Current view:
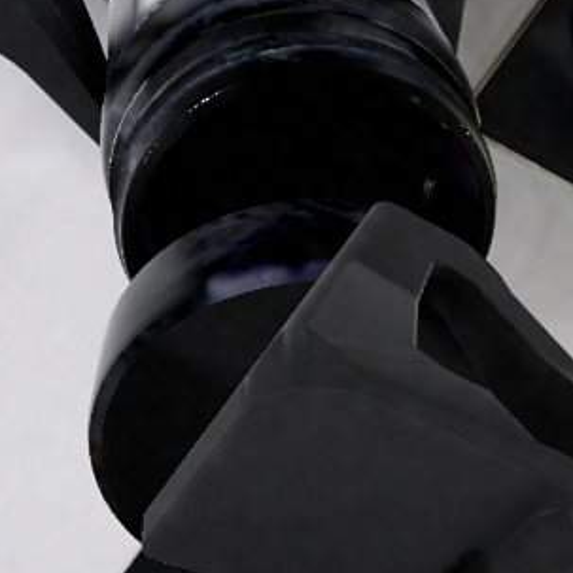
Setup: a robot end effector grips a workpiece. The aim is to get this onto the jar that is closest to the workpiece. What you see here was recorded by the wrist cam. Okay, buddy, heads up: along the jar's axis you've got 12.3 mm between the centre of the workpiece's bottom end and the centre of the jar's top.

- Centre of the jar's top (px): [315, 237]
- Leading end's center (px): [318, 377]
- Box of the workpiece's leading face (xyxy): [99, 197, 528, 523]
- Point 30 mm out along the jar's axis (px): [344, 360]
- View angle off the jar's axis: 34 degrees
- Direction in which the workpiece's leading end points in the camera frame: [-0.09, -0.58, 0.81]
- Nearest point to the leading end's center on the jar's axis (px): [326, 283]
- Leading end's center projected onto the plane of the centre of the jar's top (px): [308, 329]

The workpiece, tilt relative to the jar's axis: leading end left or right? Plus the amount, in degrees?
Right, 6 degrees

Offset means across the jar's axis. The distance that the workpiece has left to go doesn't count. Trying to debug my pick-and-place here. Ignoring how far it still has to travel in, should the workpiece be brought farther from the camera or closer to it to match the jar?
Closer

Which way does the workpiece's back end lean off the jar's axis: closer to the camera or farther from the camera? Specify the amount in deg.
Closer, 1 degree

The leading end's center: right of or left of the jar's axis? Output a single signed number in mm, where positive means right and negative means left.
-4.1

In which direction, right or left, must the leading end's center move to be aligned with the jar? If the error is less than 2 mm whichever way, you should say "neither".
Right
